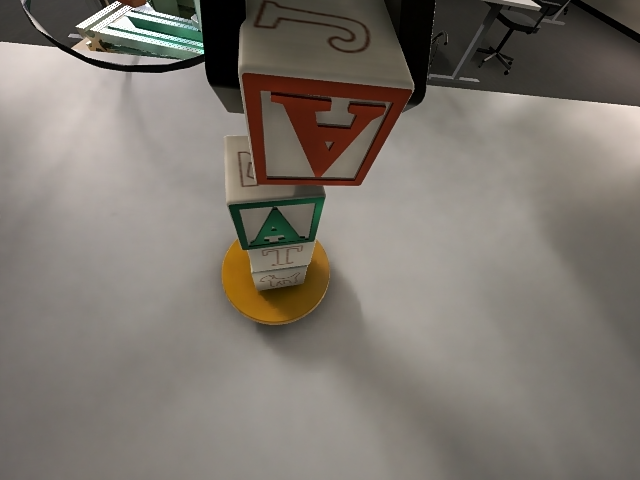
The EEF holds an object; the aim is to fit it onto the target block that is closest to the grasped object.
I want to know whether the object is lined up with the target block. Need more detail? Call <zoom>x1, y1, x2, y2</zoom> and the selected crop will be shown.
<zoom>120, 0, 470, 350</zoom>
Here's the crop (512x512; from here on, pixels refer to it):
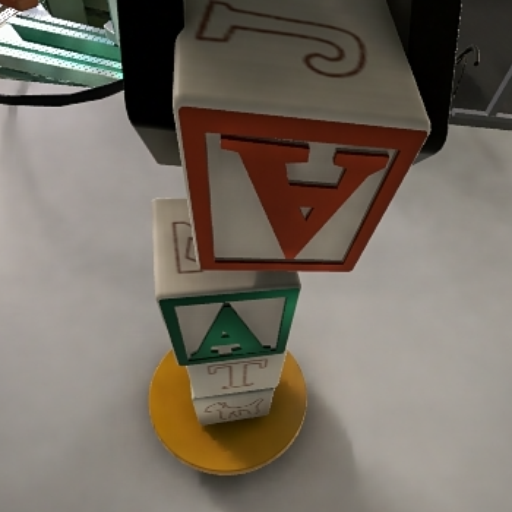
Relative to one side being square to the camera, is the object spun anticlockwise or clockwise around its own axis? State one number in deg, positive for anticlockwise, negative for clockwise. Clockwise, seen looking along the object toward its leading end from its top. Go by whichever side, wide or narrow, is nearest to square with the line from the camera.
11
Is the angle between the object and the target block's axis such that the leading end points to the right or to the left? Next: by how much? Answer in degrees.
Left, 1 degree
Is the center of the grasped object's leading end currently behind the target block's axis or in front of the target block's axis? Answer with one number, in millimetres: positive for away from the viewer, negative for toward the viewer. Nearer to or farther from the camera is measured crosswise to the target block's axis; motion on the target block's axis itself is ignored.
0.3
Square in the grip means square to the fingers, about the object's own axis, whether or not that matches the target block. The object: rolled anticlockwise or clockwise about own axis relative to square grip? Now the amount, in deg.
0 degrees
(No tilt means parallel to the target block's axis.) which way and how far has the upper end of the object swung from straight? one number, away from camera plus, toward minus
-8°
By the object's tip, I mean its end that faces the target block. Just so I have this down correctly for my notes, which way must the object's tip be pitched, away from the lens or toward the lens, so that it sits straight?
Toward
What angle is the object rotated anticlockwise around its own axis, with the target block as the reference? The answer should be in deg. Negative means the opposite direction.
-6
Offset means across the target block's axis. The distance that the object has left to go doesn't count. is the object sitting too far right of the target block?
yes
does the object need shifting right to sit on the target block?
no
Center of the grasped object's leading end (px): x=272, y=212
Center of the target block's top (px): x=223, y=238
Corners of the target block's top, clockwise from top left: x=149, y=195, x=276, y=193, x=304, y=286, x=153, y=299
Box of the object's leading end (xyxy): [197, 153, 353, 274]
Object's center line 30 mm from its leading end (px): x=299, y=35
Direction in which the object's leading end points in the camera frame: [-0.17, 0.37, 0.91]
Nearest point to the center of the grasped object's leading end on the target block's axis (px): x=222, y=208
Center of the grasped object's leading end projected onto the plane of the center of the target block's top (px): x=269, y=241
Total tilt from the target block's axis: 8 degrees
